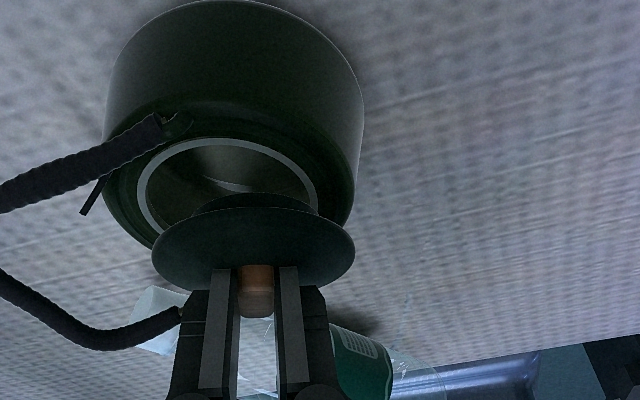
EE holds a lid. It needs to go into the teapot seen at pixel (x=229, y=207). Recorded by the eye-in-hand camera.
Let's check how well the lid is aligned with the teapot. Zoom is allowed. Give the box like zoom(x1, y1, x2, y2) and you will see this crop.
zoom(40, 30, 410, 400)
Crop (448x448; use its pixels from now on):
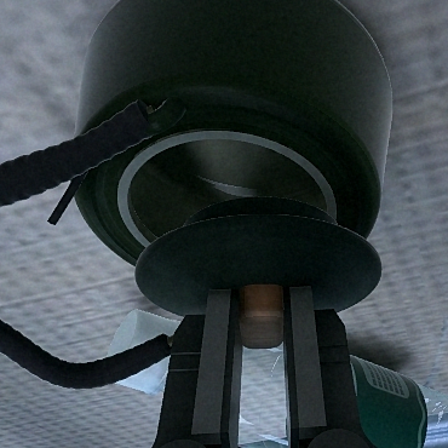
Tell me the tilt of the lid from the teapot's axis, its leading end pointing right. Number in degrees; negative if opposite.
-4.5
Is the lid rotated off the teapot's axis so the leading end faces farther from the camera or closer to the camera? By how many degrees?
closer, 11.0°
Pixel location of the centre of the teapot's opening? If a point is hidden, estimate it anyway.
(229, 214)
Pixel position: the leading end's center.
(261, 238)
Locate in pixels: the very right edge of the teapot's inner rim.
(326, 224)
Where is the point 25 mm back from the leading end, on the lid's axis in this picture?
(262, 329)
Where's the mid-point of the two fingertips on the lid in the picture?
(262, 336)
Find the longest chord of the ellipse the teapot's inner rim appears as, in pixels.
202 px
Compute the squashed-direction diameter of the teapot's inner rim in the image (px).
132 px
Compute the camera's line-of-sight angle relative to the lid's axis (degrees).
61.5°
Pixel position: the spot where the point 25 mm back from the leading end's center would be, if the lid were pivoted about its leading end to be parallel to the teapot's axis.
(255, 320)
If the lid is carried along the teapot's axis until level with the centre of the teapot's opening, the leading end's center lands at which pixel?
(263, 214)
